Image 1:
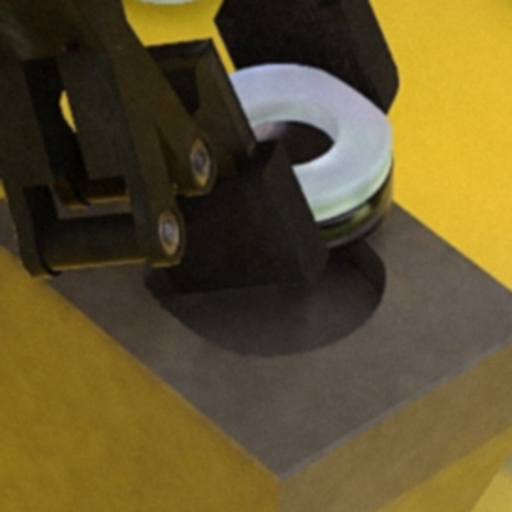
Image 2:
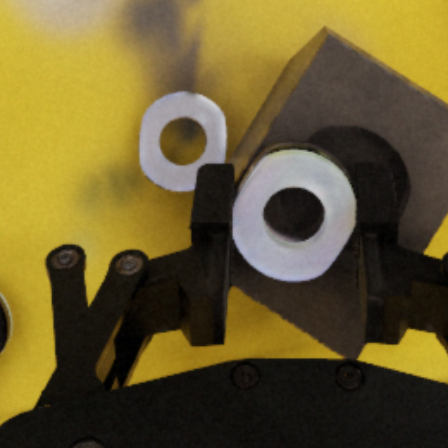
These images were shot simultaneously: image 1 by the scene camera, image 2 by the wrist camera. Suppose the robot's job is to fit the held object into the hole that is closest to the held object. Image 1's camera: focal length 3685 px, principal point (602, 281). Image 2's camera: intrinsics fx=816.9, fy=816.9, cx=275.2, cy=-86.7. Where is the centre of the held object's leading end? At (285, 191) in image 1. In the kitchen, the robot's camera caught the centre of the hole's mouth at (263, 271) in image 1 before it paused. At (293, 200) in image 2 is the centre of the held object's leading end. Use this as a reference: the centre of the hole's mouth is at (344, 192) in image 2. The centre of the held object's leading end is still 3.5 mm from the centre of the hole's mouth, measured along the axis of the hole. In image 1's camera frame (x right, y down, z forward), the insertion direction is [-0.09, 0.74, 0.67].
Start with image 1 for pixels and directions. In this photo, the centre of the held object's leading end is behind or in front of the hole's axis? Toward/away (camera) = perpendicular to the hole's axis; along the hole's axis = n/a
Behind

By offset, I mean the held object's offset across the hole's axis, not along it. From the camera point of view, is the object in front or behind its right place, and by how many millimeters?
Behind, 11.4 mm

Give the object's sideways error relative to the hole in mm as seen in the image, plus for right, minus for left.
+2.2 mm

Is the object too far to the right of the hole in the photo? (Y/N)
Y

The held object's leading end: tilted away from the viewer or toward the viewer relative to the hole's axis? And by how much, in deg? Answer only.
0 degrees

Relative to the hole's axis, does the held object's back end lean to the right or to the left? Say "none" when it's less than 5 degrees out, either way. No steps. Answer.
none

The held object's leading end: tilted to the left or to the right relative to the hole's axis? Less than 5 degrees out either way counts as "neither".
neither
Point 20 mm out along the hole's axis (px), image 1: (269, 149)
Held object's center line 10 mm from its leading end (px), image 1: (283, 130)
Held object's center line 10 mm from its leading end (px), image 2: (294, 218)
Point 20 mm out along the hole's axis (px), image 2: (350, 223)
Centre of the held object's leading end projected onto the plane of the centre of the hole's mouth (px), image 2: (293, 195)
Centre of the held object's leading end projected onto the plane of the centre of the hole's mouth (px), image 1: (284, 212)

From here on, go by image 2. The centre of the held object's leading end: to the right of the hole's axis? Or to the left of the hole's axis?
Left

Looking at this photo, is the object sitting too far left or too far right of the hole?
It's sitting too far left.
